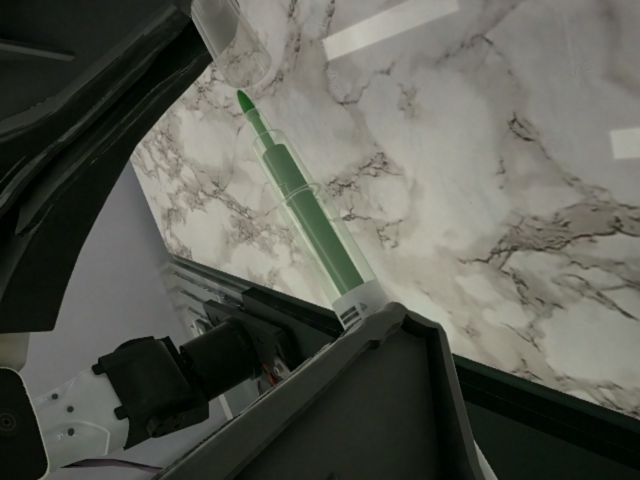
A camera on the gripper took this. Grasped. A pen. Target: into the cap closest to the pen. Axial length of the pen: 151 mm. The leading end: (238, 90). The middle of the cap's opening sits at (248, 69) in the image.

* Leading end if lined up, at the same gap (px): (249, 71)
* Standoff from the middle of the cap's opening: 1 mm
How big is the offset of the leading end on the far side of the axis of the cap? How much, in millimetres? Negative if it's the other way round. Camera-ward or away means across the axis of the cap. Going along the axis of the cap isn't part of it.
3
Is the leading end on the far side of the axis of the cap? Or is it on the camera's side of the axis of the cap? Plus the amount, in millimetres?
3 mm to the far side
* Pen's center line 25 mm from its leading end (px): (295, 188)
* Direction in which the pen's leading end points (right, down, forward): [-0.48, -0.84, 0.26]
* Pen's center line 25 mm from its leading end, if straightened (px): (292, 184)
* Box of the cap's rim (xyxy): [228, 51, 267, 84]
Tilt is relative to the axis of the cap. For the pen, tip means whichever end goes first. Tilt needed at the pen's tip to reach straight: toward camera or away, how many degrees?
Away, 5.7°
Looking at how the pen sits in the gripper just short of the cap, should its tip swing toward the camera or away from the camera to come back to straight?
Its tip should swing 5.7° away from the camera.
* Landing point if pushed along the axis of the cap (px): (236, 88)
